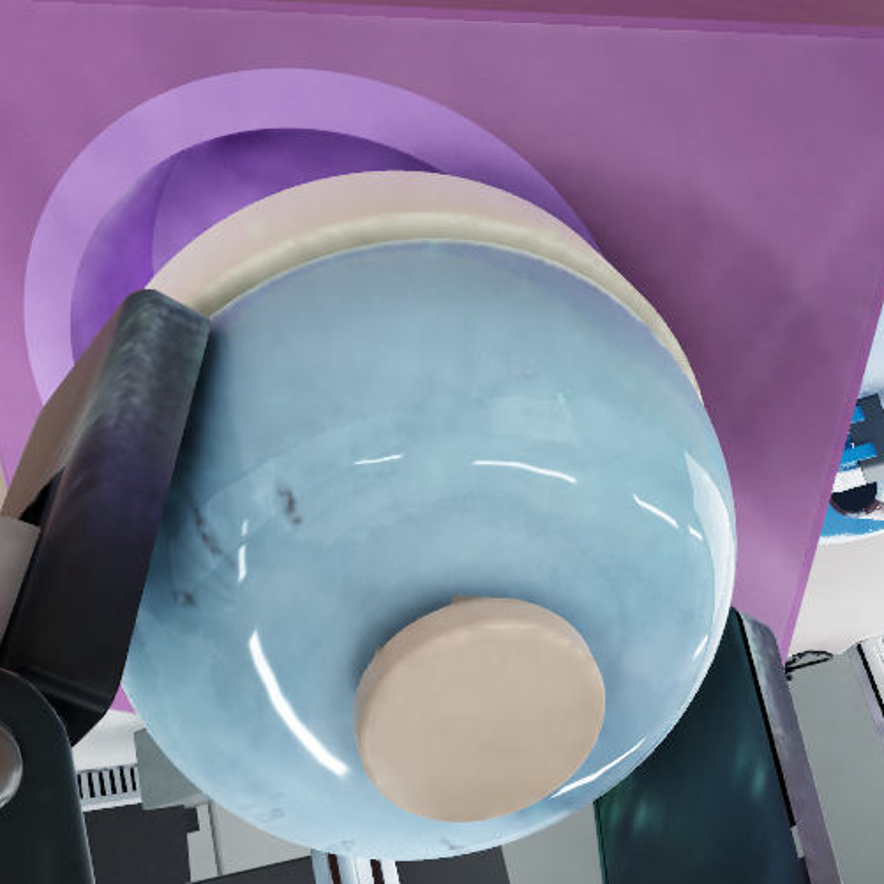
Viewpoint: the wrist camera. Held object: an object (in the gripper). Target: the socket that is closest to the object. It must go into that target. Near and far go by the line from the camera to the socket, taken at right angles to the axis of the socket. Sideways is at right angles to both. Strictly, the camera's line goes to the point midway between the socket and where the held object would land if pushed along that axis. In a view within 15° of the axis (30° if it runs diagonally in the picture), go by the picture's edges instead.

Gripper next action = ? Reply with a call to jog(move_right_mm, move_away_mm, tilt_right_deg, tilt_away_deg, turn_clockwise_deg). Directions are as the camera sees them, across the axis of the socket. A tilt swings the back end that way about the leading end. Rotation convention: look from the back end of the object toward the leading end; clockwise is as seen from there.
jog(-11.0, 5.4, -18, 16, 0)

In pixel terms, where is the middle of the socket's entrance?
(317, 390)

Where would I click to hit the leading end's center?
(383, 462)

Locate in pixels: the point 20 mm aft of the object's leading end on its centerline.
(418, 555)

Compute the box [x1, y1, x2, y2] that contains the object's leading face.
[81, 170, 659, 696]

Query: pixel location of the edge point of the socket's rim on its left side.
(75, 277)

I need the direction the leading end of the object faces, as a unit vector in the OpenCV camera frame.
[-0.18, -0.42, 0.89]

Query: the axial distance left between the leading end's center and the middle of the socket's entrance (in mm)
15.4

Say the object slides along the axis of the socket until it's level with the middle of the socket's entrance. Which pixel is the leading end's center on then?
(410, 395)

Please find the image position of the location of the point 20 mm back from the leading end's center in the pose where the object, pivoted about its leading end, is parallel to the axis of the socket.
(339, 574)
